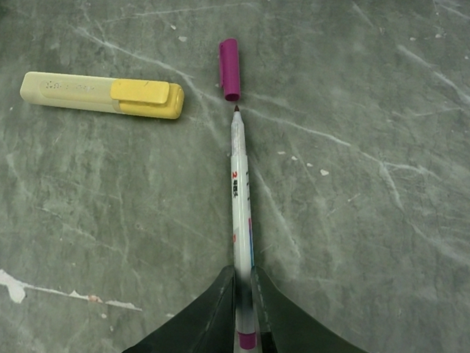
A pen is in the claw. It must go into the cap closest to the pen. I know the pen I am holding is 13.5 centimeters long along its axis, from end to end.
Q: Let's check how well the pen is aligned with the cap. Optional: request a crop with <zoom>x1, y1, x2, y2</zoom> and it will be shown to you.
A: <zoom>190, 50, 290, 150</zoom>
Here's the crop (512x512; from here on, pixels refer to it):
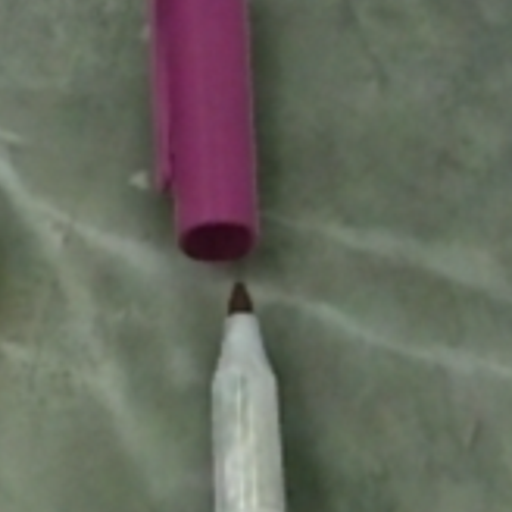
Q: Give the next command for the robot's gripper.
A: Tilt the pen's back end 3.5 degrees away from the camera, pivoting on its leading end. Shift the pen 0.25 cm left and 0.45 cm away from the camera. Then guide it straight in.
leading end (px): x=239, y=282
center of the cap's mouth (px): x=218, y=242
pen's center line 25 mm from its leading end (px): x=247, y=466
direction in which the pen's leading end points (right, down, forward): [-0.04, -0.98, 0.22]
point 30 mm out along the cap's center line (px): x=230, y=459
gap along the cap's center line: 0.82 cm
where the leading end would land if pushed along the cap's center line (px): x=235, y=222
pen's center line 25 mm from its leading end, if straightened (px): x=250, y=471
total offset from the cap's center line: 0.51 cm
